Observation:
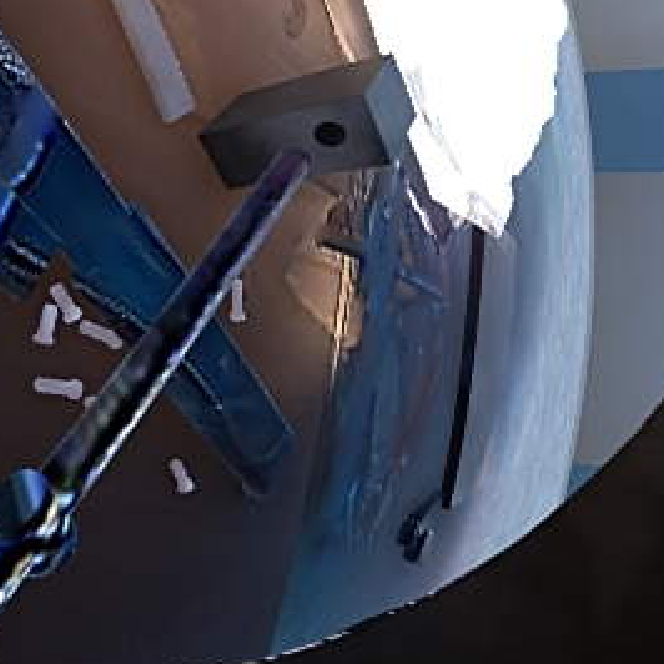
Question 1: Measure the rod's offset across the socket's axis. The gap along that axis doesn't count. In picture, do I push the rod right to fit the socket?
Yes
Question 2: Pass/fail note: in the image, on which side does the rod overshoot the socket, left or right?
Left
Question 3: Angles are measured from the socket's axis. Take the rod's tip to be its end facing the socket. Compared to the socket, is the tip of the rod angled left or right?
Left.
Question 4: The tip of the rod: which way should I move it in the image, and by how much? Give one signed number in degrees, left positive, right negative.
-2°
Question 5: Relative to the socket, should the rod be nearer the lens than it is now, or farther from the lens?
Farther
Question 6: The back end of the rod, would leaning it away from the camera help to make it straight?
Yes
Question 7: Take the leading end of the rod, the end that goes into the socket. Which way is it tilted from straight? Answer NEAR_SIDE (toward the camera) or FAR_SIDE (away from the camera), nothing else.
FAR_SIDE
